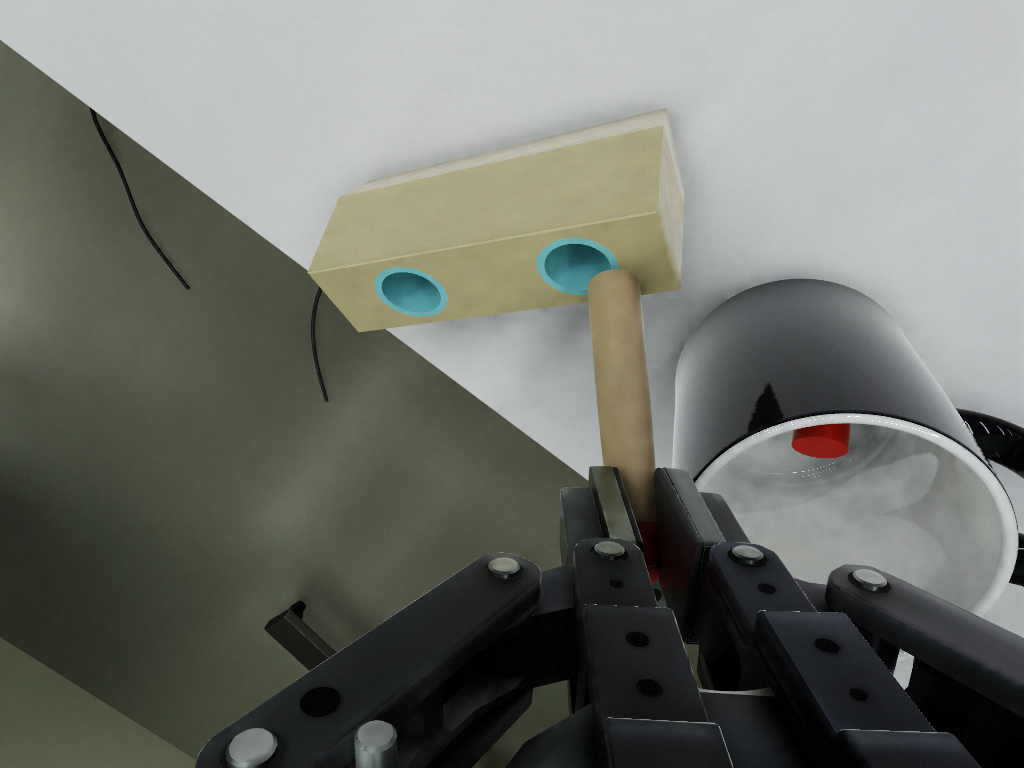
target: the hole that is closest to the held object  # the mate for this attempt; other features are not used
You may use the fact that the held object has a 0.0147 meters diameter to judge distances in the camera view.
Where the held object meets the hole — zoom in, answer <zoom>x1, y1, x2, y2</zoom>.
<zoom>440, 190, 740, 490</zoom>
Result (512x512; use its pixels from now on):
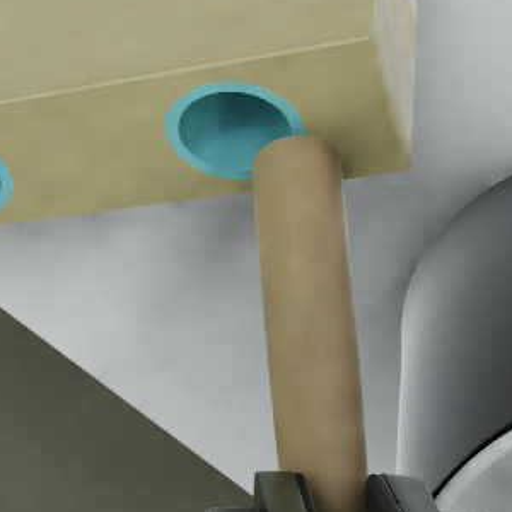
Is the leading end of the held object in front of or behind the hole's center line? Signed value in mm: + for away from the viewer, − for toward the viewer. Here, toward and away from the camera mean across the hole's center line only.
4.3
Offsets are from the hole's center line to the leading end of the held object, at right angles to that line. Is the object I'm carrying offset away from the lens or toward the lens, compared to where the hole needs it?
It's offset away from the lens.
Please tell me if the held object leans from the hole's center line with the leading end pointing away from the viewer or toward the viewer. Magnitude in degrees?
Away, 1°
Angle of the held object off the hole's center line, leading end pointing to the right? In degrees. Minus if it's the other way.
-8
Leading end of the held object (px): (295, 166)
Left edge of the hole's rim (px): (178, 126)
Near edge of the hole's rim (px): (238, 92)
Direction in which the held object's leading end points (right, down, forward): [0.01, -0.82, 0.57]
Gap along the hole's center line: 1.9 mm
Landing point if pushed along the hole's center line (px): (296, 157)
